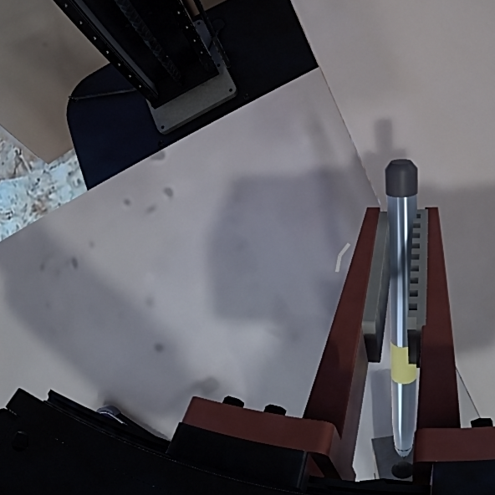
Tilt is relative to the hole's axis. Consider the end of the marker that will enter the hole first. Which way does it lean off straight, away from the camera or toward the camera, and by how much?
Toward the camera, 3°
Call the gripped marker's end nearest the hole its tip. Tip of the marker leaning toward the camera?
Yes
